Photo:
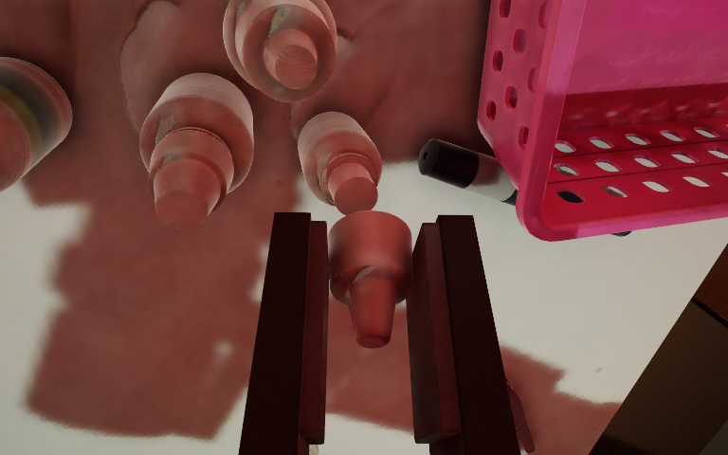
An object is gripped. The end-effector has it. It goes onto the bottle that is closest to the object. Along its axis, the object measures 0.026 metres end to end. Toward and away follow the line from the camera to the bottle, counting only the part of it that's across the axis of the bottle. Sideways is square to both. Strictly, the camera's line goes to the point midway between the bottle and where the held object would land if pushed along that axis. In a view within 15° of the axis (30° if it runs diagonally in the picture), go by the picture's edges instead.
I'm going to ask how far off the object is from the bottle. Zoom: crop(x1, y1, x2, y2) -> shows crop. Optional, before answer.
crop(220, 60, 520, 360)
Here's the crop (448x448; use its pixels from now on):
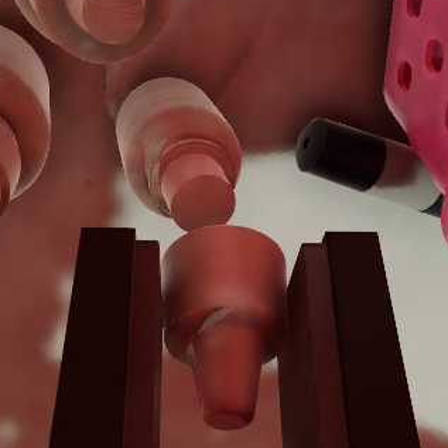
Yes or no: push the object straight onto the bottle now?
No. Tilt the object's back end 17° to the right and 14° nearer to the camera, pivoting on its leading end. Move the object 1.2 mm to the right and 4.9 mm further from the camera. Then push it straight on.
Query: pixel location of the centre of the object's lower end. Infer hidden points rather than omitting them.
[223, 264]
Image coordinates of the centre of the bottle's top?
[203, 205]
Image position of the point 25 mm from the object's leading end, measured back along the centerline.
[228, 416]
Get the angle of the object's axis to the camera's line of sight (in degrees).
51°
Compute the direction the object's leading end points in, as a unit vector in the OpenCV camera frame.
[-0.02, -0.76, 0.65]
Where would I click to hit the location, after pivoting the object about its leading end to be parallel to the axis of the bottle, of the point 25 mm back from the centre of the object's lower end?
[271, 370]
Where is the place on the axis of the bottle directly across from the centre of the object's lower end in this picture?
[241, 285]
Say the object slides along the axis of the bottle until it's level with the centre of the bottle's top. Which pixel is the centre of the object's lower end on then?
[188, 187]
